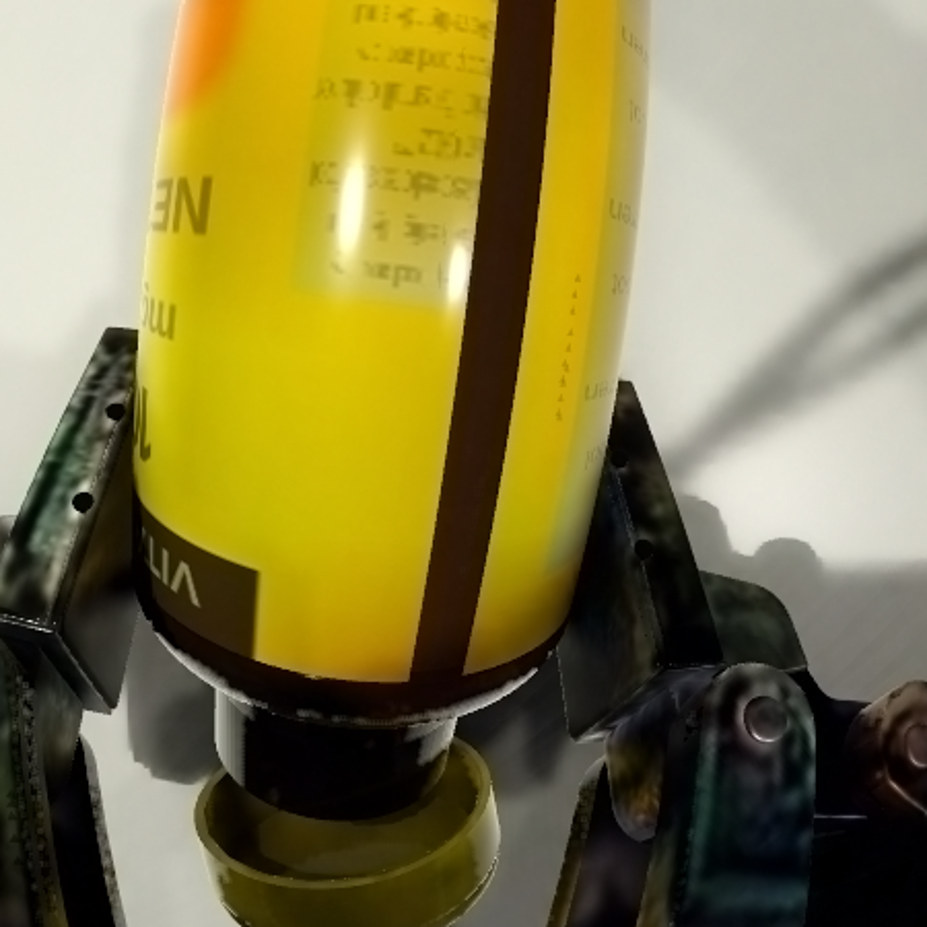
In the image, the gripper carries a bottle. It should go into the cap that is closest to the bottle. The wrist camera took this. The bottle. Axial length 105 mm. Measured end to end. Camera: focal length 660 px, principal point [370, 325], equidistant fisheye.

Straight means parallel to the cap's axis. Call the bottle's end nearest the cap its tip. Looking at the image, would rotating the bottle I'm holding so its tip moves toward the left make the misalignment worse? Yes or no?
Yes

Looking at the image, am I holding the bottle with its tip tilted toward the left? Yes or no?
Yes

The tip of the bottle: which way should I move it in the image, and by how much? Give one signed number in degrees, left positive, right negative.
-13°

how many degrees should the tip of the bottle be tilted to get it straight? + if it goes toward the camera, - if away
+13°

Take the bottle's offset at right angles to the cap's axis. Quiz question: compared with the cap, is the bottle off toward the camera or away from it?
Away from it

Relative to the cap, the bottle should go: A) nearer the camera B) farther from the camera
A
